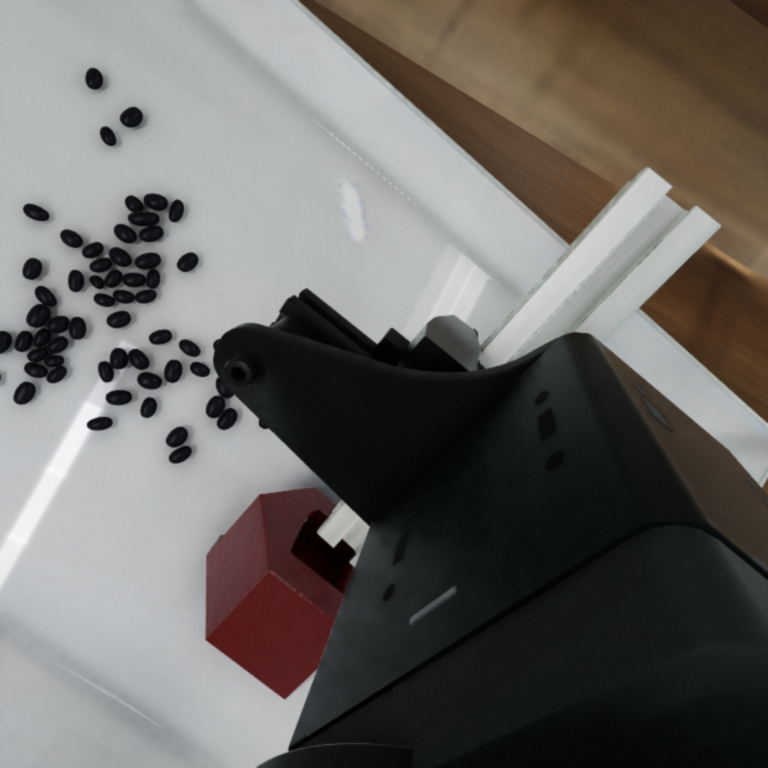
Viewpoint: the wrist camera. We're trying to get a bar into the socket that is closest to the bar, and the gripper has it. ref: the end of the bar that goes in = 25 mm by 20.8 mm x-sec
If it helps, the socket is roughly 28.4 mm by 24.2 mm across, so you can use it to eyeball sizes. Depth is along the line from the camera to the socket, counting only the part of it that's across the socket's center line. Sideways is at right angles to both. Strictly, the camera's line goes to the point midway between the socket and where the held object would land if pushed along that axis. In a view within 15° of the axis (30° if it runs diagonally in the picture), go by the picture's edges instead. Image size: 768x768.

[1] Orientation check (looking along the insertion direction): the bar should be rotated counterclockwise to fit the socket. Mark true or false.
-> True
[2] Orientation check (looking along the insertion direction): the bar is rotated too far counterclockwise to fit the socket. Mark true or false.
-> False
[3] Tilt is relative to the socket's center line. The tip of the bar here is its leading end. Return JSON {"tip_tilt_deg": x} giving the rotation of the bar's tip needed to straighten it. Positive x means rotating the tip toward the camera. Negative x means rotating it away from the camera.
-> {"tip_tilt_deg": 5}
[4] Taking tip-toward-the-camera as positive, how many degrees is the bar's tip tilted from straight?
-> -5 degrees
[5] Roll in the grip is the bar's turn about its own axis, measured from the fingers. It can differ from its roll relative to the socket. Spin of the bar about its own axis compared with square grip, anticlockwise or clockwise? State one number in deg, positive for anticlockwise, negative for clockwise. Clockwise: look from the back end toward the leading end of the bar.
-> -9
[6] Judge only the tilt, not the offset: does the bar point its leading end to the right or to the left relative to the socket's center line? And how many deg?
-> 1 degree right
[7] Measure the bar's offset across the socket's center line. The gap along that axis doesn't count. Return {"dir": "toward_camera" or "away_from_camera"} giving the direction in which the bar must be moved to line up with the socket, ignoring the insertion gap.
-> {"dir": "away_from_camera"}
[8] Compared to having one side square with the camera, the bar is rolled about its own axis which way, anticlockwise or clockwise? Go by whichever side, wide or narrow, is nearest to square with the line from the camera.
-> Anticlockwise
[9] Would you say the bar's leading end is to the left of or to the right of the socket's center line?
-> Right
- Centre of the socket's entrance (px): (330, 548)
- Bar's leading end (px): (354, 536)
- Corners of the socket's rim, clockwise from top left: (312, 504), (363, 546), (351, 601), (289, 551)
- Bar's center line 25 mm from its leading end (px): (403, 484)
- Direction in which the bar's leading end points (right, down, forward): [-0.61, 0.73, 0.31]
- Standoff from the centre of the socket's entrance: 10.7 mm
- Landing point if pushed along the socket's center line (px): (333, 557)
